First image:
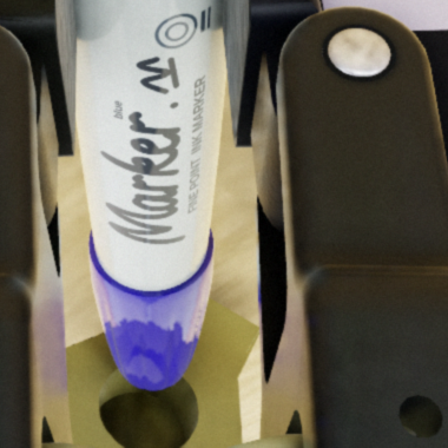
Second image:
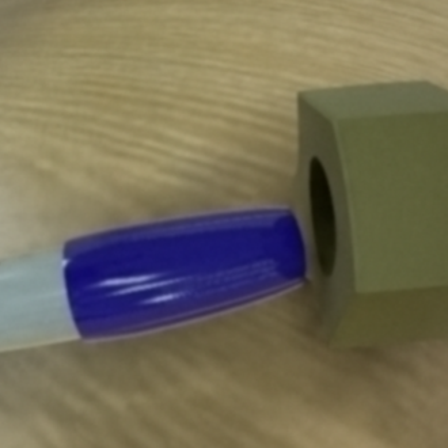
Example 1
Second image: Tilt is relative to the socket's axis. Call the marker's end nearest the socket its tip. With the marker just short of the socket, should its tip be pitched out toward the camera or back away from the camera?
Out toward the camera
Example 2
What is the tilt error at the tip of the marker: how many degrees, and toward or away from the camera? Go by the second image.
10° away from the camera
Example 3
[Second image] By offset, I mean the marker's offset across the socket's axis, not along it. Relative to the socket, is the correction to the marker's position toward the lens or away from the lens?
Toward the lens
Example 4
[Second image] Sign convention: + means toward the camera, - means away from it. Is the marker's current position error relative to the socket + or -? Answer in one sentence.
The error is -.
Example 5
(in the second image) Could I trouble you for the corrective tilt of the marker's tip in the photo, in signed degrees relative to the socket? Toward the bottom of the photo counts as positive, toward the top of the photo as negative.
+6°
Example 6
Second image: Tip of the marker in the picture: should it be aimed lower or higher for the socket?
lower
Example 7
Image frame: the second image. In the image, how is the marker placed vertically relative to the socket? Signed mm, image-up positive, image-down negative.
-5 mm
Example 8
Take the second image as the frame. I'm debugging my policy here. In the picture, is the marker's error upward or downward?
Downward
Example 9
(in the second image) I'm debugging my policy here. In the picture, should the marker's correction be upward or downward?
Upward
